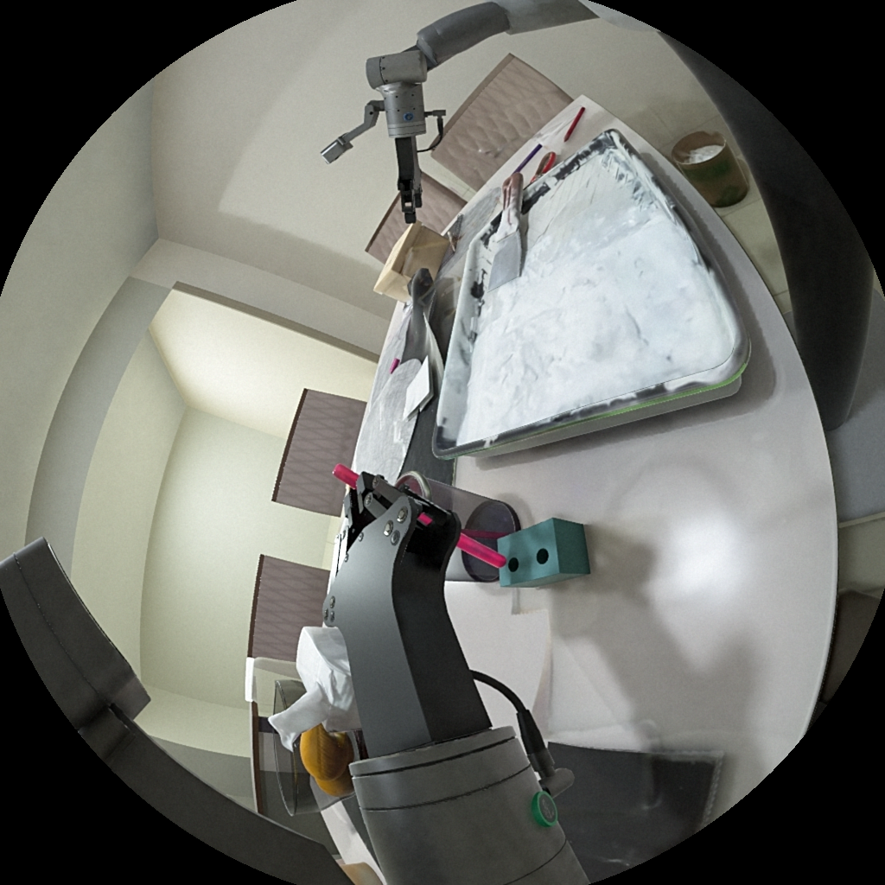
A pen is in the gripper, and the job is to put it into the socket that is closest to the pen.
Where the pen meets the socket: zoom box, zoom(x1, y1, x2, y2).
zoom(440, 510, 540, 610)
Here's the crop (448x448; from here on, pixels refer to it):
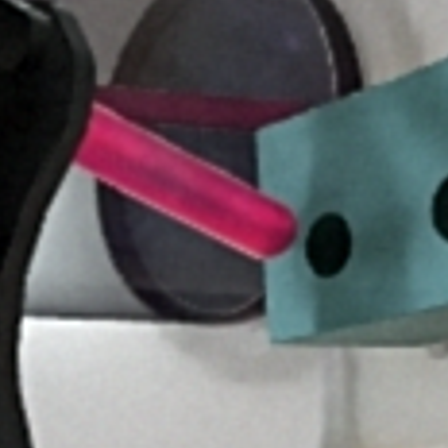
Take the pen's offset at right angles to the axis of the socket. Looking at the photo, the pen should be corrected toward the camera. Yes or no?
Yes
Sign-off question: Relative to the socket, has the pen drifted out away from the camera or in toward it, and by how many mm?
Out away from the camera, 3.0 mm
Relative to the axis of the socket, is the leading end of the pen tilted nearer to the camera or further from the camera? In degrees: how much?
8° nearer
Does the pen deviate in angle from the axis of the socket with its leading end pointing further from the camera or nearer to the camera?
Nearer
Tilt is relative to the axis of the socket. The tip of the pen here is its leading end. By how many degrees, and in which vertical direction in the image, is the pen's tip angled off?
18° down
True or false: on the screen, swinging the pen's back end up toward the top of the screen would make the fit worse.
True
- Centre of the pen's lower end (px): (283, 236)
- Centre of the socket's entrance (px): (328, 245)
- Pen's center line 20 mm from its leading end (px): (187, 188)
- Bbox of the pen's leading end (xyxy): [264, 211, 302, 262]
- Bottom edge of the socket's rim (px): (324, 278)
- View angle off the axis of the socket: 45°
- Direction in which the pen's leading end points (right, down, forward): [0.82, 0.53, 0.23]
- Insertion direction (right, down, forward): [0.84, 0.30, 0.46]
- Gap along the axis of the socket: 7.4 mm
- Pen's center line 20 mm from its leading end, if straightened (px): (186, 226)
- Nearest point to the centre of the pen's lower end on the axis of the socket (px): (295, 242)
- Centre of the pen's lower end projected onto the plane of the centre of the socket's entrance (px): (316, 239)
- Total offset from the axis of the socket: 3.0 mm
